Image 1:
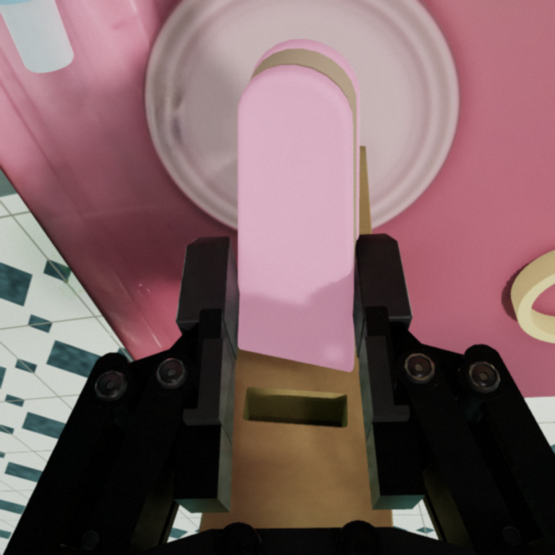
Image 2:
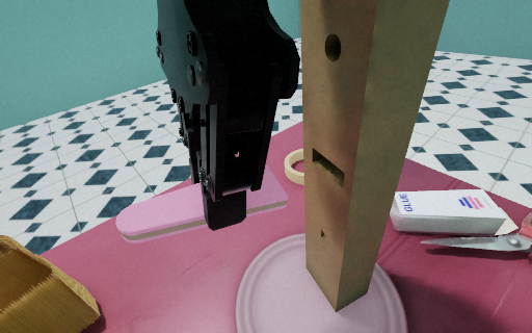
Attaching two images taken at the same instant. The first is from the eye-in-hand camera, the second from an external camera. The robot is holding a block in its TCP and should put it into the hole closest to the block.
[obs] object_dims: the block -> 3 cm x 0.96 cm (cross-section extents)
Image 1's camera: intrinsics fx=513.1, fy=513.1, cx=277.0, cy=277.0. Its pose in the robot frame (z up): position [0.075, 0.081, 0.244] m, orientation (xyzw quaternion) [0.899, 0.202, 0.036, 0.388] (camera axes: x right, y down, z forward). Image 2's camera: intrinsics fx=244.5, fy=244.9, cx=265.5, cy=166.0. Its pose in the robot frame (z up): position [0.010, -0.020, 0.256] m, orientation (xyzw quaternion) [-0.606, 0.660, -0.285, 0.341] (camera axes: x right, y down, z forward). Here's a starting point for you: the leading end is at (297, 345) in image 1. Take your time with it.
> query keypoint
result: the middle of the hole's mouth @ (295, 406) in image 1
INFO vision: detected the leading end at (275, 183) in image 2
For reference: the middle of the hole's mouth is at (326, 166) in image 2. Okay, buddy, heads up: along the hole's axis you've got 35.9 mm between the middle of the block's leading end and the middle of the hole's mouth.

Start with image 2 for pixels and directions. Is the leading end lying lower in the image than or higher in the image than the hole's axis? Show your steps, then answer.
Leading end at (275, 183), hole at (326, 166)
Gap along the axis ≈ 35.9 mm
Pushed straight in, it lands at (327, 162)
Its miss has a component of 3.6 px toward the top of the picture
Scale that way ≈ 1.62 px/mm
Offset = 3.6 / 1.62 = 2.2 mm
Final answer: Higher

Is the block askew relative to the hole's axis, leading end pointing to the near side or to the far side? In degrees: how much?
Far side, 6°

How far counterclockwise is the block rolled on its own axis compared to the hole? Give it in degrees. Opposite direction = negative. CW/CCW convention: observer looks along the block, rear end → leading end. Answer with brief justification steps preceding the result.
Across its leading end, its midline runs from (264, 166) to (287, 202)
Matched to the hole, that would run from (264, 169) to (288, 199)
So it's rolled about 9° clockwise
Final answer: -9

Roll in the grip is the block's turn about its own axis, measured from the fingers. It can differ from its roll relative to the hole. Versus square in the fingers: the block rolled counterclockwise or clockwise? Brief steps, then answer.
Across its leading end, its midline runs from (264, 166) to (287, 202)
Square in the fingers, that would run from (264, 171) to (288, 197)
So it's rolled about 14° clockwise
Final answer: Clockwise

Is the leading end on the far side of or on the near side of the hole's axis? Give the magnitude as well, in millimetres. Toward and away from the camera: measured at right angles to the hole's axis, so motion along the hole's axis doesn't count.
Near side, 2.3 mm

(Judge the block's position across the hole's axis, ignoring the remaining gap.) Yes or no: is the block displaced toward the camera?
Yes

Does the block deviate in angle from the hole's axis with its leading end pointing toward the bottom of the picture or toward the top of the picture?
Down

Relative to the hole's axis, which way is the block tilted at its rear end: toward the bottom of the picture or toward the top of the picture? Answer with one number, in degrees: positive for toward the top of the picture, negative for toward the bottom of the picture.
6

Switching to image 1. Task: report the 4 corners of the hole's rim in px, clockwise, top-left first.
(247, 386), (347, 393), (347, 427), (242, 420)

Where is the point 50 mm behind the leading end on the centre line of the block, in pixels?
(301, 213)

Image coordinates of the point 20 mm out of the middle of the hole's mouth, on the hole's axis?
(297, 370)

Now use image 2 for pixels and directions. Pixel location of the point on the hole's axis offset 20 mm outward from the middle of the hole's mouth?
(299, 177)

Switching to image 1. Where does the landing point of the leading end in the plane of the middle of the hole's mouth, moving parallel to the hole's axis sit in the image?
(294, 415)

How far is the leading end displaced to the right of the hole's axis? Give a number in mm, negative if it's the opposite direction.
-0.2

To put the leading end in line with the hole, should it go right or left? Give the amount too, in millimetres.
Right, 0.2 mm

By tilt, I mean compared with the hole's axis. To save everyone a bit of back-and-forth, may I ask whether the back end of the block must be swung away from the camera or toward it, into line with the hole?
Away
